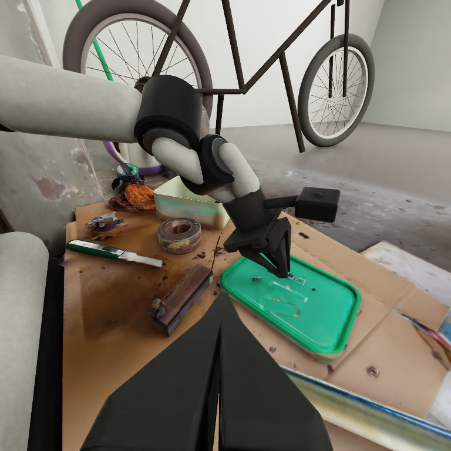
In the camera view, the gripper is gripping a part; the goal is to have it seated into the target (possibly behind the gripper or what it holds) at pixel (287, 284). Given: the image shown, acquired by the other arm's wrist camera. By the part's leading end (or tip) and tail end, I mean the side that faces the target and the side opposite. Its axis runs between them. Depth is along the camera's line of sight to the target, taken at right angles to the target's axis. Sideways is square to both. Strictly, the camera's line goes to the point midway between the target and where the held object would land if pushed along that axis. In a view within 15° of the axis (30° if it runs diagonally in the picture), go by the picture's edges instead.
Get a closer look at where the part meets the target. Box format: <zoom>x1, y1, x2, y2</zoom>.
<zoom>140, 160, 400, 420</zoom>
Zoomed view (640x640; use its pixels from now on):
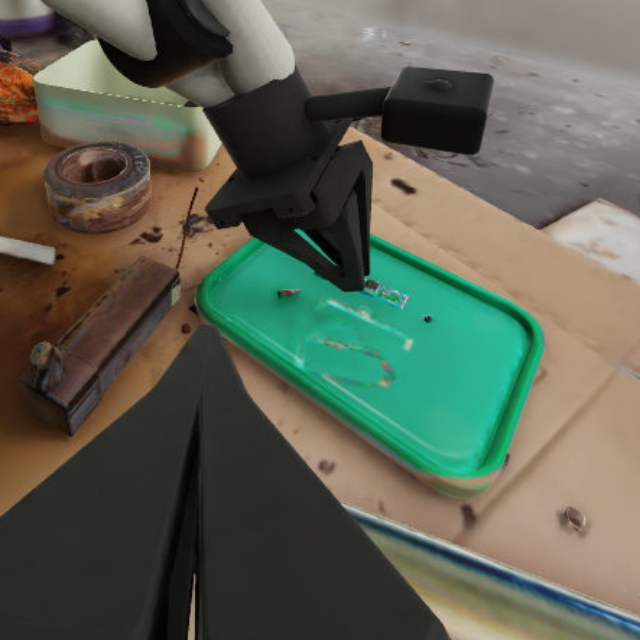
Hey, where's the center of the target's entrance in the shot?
(364, 308)
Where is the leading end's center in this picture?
(359, 286)
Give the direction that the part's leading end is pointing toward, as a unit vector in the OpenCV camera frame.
[0.09, 0.82, 0.56]
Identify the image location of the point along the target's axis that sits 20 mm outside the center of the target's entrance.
(370, 286)
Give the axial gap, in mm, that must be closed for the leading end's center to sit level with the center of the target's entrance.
17.1 mm
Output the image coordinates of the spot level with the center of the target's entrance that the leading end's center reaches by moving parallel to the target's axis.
(354, 304)
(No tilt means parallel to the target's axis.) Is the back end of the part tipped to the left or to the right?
left
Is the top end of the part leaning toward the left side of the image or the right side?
Left side
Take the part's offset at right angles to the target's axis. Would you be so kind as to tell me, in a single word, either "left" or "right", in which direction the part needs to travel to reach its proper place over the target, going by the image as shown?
right
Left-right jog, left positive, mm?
-6.4 mm
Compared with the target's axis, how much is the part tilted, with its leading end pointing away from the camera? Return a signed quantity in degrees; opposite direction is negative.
4.3
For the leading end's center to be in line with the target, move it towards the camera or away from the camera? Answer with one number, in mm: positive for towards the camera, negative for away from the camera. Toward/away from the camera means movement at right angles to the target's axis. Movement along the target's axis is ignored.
0.1
